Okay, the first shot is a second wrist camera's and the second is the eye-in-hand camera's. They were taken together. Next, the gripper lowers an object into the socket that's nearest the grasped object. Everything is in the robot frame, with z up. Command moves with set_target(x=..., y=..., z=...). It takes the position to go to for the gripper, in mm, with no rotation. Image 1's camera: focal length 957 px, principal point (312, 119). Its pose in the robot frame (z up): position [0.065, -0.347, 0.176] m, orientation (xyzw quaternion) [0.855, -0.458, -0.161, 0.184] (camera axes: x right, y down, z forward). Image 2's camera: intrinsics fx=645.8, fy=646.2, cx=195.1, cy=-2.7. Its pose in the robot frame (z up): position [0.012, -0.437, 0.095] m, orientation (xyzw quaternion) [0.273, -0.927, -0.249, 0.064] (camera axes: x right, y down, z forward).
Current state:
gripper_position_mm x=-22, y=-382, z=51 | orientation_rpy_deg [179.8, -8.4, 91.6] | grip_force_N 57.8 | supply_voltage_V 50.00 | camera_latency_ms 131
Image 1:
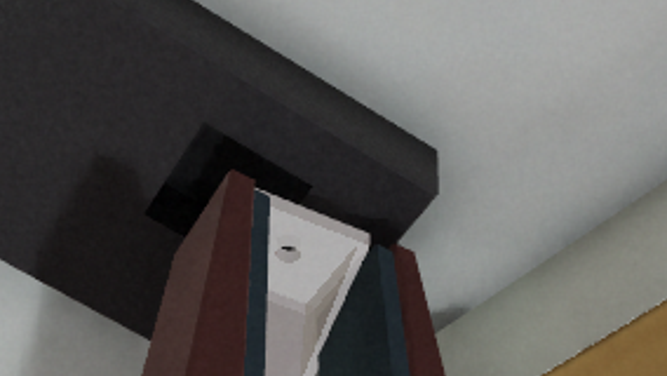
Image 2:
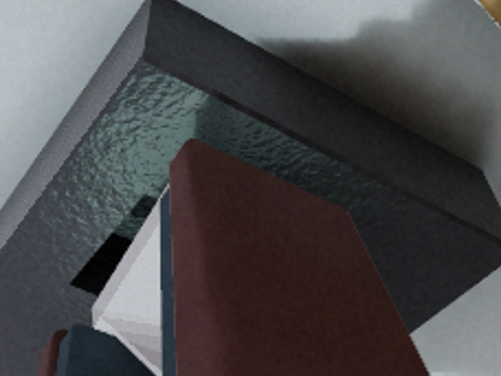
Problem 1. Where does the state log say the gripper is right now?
x=-22, y=-382, z=51

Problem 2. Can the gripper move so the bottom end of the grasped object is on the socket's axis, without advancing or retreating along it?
set_target(x=-24, y=-370, z=51)
